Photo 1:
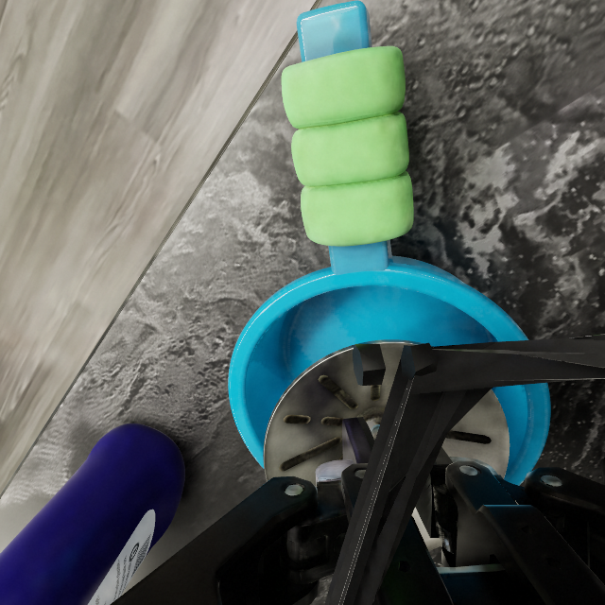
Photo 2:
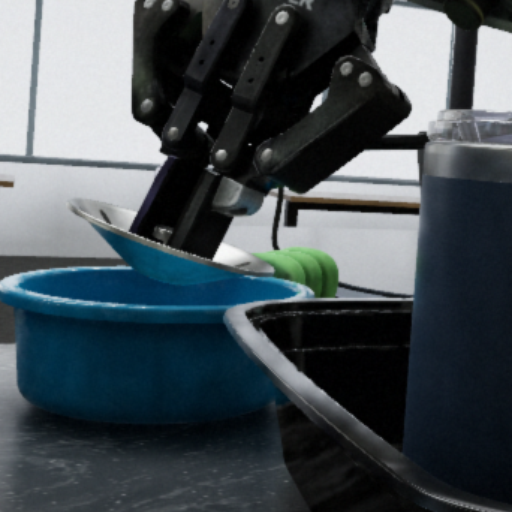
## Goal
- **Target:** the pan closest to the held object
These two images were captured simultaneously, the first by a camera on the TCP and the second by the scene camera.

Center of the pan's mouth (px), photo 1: (376, 415)
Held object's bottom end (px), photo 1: (377, 429)
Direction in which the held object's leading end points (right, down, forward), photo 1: [-0.01, -0.25, 0.97]
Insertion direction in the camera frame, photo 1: [0.23, -0.41, 0.88]
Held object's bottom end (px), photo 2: (157, 278)
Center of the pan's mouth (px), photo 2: (163, 284)
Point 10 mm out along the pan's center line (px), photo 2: (165, 259)
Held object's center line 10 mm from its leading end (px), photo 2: (166, 254)
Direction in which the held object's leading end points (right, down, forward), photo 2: [-0.35, 0.93, -0.04]
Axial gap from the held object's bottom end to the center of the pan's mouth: 3 mm
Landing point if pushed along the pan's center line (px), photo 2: (157, 285)
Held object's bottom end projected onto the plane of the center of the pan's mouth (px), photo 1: (377, 425)
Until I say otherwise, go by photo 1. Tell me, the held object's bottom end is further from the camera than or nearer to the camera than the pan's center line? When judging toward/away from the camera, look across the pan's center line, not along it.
Further
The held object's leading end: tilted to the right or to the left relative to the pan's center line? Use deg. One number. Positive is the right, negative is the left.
-13
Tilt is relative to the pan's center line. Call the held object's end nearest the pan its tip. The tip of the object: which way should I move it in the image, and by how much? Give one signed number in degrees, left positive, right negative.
-13°
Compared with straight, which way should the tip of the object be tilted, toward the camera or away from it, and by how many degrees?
Toward the camera, 11°
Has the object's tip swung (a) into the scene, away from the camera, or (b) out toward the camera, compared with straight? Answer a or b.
a
